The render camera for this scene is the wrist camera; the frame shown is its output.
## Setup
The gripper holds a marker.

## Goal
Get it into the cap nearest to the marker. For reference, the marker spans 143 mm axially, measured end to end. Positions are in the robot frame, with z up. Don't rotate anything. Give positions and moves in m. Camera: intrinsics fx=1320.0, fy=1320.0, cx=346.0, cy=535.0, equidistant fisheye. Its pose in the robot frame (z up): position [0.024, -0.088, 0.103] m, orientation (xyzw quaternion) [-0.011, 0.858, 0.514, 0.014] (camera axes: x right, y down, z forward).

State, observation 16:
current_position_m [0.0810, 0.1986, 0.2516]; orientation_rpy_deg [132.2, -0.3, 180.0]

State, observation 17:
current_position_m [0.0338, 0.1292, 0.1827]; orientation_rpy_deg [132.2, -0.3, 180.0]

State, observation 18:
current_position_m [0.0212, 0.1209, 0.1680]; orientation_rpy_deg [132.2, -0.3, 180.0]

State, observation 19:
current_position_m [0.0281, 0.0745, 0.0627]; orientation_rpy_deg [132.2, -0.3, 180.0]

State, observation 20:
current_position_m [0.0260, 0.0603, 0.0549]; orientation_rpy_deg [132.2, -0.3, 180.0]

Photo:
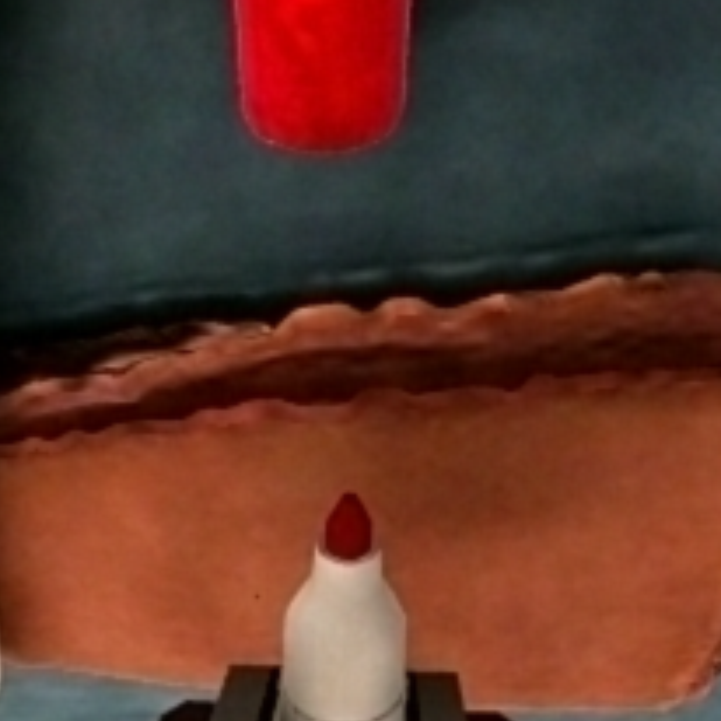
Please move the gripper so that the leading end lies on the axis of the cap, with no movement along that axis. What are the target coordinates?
[0.0296, 0.0639, 0.0325]
